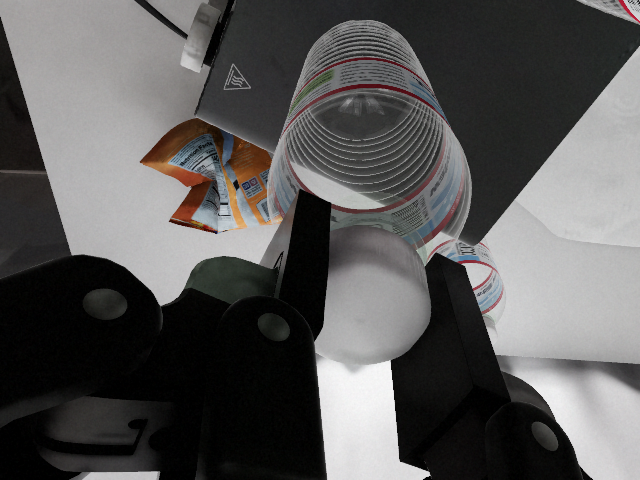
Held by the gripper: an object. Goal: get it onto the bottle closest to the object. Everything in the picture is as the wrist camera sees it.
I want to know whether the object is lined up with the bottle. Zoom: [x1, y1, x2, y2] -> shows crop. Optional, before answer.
[200, 20, 560, 380]
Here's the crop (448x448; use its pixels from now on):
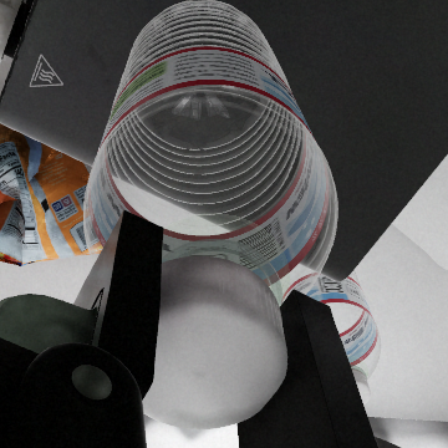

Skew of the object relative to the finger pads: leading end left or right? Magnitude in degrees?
0.2 deg left

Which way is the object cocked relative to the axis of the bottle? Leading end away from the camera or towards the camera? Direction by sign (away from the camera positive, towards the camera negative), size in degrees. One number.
0.1

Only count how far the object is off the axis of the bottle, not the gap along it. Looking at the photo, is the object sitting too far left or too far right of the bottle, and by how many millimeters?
Too far left, 3 mm

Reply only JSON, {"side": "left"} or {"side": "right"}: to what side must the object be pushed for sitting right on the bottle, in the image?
{"side": "right"}

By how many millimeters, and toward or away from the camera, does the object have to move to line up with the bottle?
9 mm away from the camera.

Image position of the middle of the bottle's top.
(212, 302)

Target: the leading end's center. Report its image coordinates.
(198, 326)

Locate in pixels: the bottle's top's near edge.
(211, 241)

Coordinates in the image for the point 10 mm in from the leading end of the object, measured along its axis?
(199, 366)

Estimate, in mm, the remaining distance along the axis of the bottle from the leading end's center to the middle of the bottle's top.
20 mm

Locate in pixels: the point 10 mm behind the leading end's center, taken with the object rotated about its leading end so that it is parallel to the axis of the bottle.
(198, 366)

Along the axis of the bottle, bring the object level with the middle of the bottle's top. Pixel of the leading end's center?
(197, 263)

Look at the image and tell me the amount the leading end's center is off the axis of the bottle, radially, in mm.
10
